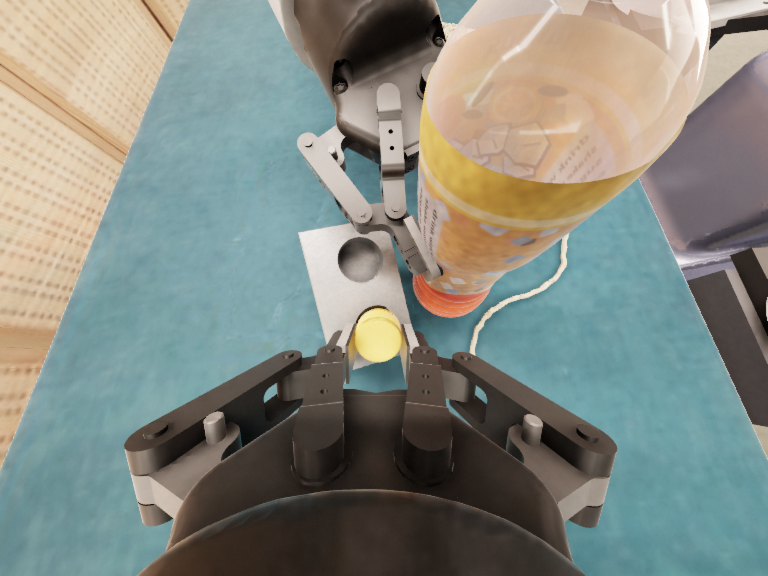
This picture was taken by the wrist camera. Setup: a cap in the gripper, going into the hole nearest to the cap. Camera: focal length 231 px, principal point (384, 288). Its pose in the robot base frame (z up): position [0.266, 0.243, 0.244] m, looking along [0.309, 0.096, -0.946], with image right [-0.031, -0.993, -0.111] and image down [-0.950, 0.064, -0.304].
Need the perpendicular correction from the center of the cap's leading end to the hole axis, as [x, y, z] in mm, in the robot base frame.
[0.0, -0.6, -0.2]
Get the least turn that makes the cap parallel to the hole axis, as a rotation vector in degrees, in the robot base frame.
[11, 10, 7]
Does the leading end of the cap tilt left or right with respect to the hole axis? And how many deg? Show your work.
Leading end at (378, 329)
20 mm back along its center line: (378, 340)
If it were straight, that would be at (385, 334)
The difference has a component of 6.4 px left
At about 1.58 px/mm, that's 6.4 / 1.58 = 4.1 mm
Its rear end leans asin(4.1 / 20) = 12° that way, so its leading end points right
Final answer: Right, 12°
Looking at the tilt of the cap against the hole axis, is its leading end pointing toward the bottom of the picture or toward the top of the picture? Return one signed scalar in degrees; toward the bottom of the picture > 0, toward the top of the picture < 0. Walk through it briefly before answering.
Leading end at (378, 329)
20 mm back along its center line: (378, 340)
If it were straight, that would be at (385, 334)
The difference has a component of 6.1 px toward the bottom of the picture
At about 1.62 px/mm, that's 6.1 / 1.62 = 3.8 mm
Its rear end leans asin(3.8 / 20) = 11° that way, so its leading end points toward the top of the picture
Final answer: -11
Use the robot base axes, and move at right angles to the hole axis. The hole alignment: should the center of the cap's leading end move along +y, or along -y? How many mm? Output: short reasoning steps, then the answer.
Move right ≈ 0.7 mm, along [0.03, -0.95, -0.32]
Move toward the bottom of the picture ≈ 0.1 mm, along [-0.96, 0.06, -0.29]
y: 0.7 × -0.95 + 0.1 × 0.06 = -0.7 mm
Final answer: -y, 0.7 mm
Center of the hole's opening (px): (377, 327)
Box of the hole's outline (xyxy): [354, 305, 399, 350]
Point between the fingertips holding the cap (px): (378, 341)
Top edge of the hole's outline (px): (377, 305)
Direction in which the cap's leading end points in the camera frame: [-0.01, -0.17, 0.99]
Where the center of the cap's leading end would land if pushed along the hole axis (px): (376, 327)
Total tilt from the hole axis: 16°
